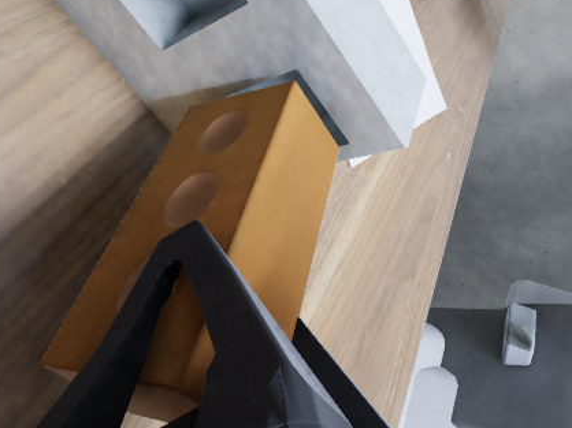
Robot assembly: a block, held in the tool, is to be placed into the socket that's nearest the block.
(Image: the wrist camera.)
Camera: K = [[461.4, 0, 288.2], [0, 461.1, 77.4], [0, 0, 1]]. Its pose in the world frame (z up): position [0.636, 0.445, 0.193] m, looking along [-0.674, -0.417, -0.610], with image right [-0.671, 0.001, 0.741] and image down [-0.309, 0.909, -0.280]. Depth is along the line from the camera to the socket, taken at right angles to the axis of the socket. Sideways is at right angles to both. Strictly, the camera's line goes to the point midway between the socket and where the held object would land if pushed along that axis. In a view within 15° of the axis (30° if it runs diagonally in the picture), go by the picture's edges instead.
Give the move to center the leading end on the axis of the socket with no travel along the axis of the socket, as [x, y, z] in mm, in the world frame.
[-3.4, 2.3, -0.8]
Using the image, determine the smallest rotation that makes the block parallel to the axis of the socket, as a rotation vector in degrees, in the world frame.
[-2, 2, -8]
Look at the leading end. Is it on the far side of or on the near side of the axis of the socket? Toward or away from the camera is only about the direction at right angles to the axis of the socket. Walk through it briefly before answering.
Leading end at [263, 125], socket at [274, 122]
Gap along the axis ≈ 6.8 mm
Pushed straight in, it lands at [270, 115]
Its miss has a component of 4.2 px to the near side
Scale that way ≈ 1.55 px/mm
Offset = 4.2 / 1.55 = 2.7 mm
Final answer: near side
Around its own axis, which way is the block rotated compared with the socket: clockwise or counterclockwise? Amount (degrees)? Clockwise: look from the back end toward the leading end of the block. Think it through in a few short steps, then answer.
Across its leading end, its midline runs from [238, 93] to [286, 155]
Matched to the socket, that would run from [233, 94] to [291, 154]
So it's rolled about 8° clockwise
Final answer: 8 degrees clockwise
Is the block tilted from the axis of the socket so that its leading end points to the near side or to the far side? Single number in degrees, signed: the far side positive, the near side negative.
-1
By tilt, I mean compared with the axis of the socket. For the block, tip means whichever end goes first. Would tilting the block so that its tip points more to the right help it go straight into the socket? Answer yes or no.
yes
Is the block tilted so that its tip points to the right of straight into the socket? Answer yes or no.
no
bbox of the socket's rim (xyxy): [206, 68, 350, 165]
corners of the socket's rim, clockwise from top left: [206, 103], [296, 68], [350, 143], [257, 165]
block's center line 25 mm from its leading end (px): [243, 175]
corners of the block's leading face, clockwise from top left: [188, 105], [295, 78], [341, 147], [238, 162]
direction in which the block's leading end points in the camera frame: [0.26, -0.67, 0.70]
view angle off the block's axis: 52 degrees
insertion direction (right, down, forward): [0.37, -0.58, 0.72]
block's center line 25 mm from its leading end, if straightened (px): [236, 169]
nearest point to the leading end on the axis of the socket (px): [268, 133]
